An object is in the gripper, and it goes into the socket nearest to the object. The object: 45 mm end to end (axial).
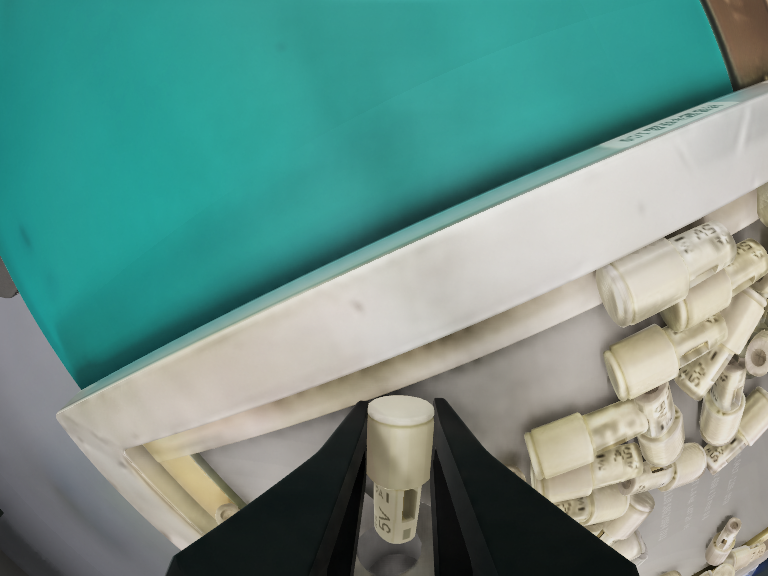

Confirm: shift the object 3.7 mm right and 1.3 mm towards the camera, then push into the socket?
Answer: No. That move goes the wrong way. Swing the object's rear end 12 degrees left and 15 degrees towards the camera, pivoting on its leading end. Shift the object 3.7 mm left and 1.3 mm towards the camera. Then guide it straight in.

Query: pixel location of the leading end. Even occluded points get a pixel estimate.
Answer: (394, 530)

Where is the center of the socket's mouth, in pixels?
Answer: (387, 549)

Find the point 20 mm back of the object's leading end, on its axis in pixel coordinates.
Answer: (397, 480)

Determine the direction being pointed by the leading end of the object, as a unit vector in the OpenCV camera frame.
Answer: [-0.03, 1.00, 0.07]

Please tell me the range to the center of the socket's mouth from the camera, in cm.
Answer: 14.0 cm

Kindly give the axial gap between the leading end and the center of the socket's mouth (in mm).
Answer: 8.2

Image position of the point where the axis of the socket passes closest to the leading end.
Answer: (383, 536)

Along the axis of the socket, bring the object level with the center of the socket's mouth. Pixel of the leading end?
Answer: (397, 543)

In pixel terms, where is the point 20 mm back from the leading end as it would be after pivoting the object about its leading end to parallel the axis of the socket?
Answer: (386, 493)
